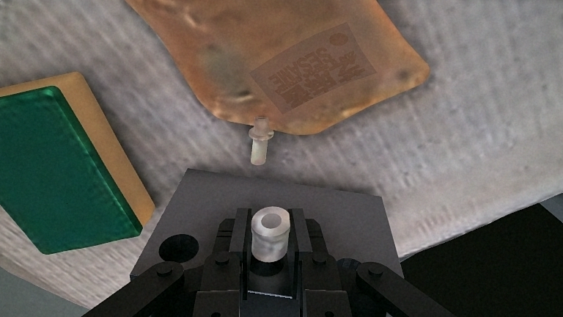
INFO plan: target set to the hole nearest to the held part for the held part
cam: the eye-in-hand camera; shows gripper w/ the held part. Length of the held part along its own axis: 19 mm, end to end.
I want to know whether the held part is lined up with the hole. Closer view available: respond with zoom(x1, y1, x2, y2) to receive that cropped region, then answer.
zoom(220, 207, 330, 317)
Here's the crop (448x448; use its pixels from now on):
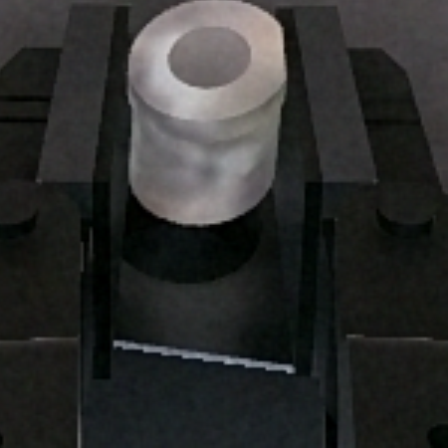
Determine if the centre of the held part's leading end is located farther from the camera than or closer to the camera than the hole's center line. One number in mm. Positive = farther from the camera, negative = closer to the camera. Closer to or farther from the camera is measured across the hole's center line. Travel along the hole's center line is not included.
-0.6
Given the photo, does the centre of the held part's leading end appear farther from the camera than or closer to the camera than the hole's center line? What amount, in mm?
closer, 0.6 mm
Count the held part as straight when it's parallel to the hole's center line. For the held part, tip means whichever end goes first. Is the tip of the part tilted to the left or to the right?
The tip is tilted to the right.
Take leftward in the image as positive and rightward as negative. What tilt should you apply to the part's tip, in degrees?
3°
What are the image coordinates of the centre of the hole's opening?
(184, 218)
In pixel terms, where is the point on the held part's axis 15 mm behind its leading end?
(206, 78)
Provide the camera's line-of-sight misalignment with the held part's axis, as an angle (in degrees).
42°
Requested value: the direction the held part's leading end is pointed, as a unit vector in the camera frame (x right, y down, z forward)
[-0.07, 0.83, 0.55]
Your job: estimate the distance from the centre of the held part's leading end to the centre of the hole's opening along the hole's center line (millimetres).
8.1 mm
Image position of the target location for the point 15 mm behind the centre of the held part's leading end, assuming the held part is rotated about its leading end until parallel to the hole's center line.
(213, 76)
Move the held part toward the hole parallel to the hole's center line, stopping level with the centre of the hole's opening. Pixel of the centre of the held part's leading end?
(191, 223)
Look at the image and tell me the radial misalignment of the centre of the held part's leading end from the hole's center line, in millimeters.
1.1 mm
